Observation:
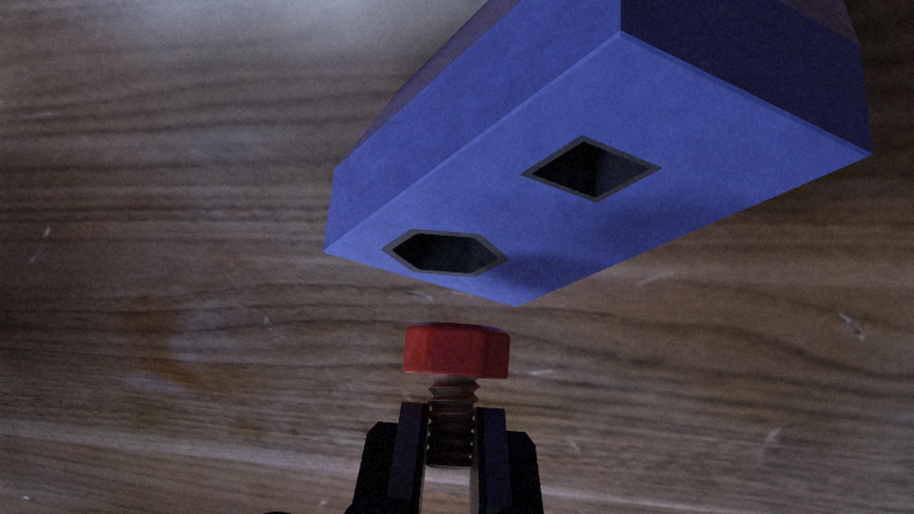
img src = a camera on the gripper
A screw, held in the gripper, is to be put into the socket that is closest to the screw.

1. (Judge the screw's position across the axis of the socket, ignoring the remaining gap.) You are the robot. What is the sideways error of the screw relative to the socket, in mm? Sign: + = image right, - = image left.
+5 mm
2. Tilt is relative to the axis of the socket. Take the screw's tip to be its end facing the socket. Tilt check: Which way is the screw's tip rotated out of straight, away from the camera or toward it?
The tip is rotated 14° toward the camera.
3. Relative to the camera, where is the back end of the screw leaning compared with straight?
Away from the camera
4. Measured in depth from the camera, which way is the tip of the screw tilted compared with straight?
Toward the camera
